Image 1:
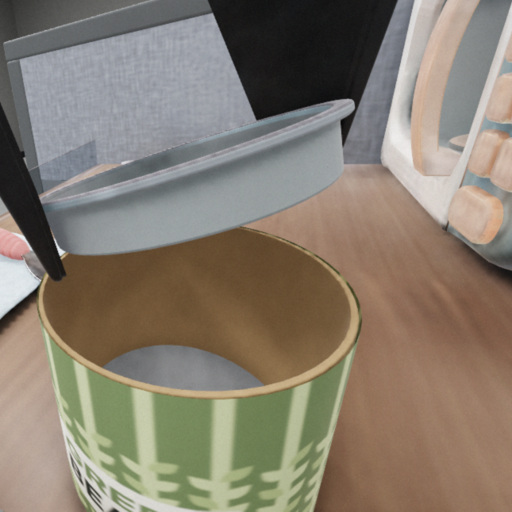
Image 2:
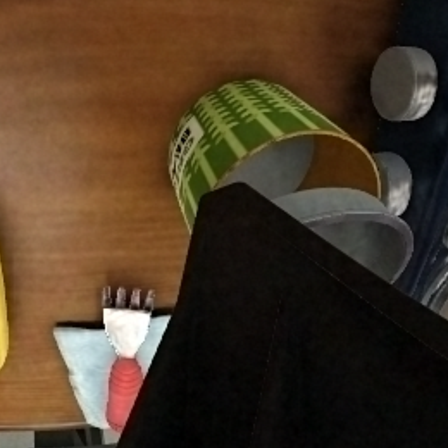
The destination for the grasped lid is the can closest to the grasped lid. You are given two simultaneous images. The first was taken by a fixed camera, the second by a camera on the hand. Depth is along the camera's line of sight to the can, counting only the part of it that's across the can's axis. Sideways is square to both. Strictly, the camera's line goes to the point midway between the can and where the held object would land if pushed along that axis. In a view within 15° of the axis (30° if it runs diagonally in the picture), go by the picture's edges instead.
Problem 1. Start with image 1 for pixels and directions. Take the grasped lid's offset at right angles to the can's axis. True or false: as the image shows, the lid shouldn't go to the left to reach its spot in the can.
False
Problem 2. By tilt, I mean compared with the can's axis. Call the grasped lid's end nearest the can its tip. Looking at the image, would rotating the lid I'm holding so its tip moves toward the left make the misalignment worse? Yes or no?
No
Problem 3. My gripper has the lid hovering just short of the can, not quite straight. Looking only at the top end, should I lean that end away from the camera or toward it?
Toward the camera.
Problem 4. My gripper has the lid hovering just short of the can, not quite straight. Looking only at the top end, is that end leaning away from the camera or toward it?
Away from the camera.
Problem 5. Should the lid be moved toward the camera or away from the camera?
toward the camera
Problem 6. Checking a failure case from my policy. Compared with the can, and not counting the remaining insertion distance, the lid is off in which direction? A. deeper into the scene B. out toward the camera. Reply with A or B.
A
